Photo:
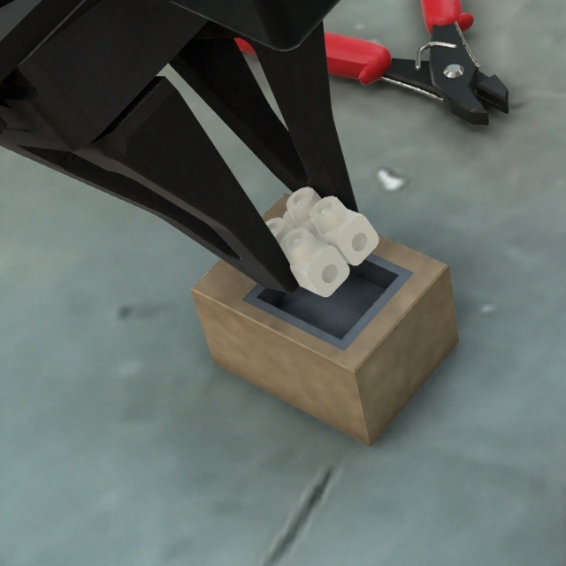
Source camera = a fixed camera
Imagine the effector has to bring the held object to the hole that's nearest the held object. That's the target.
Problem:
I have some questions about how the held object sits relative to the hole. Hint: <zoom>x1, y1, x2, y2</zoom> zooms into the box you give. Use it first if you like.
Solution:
<zoom>250, 160, 480, 390</zoom>
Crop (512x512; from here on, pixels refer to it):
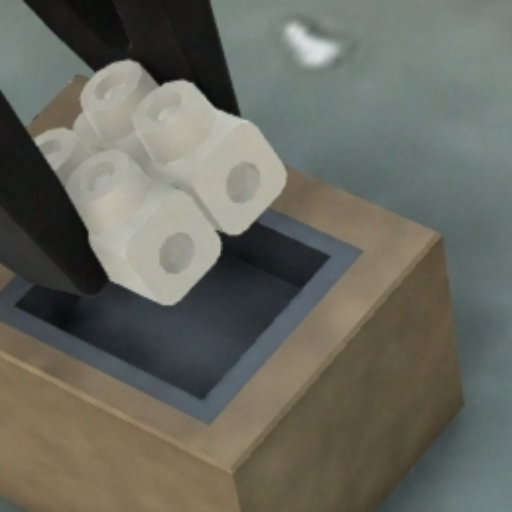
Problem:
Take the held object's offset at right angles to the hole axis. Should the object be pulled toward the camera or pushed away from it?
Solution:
pulled
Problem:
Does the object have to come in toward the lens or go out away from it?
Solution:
in
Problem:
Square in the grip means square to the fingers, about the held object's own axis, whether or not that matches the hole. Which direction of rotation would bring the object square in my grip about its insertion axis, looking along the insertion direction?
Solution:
Counterclockwise
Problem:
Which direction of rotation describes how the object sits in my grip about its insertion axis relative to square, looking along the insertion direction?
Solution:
Clockwise
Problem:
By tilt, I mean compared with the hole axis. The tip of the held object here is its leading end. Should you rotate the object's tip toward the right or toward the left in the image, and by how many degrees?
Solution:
Toward the left, 19°
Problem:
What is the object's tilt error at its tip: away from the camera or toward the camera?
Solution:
The tip is off by 10° toward the camera.
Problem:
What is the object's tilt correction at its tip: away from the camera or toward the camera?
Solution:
The tip needs 10° away from the camera.
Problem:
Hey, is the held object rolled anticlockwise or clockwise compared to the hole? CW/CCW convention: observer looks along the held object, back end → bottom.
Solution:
clockwise
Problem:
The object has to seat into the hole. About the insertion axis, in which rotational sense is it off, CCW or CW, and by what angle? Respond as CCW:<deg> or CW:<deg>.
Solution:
CW:10
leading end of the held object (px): (168, 219)
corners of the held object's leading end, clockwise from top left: (169, 131), (292, 180), (168, 312), (49, 256)
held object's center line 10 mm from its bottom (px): (124, 158)
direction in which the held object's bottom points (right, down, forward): [0.50, 0.66, 0.56]
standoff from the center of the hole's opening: 8.8 mm
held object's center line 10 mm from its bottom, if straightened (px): (155, 157)
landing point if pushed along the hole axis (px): (180, 271)
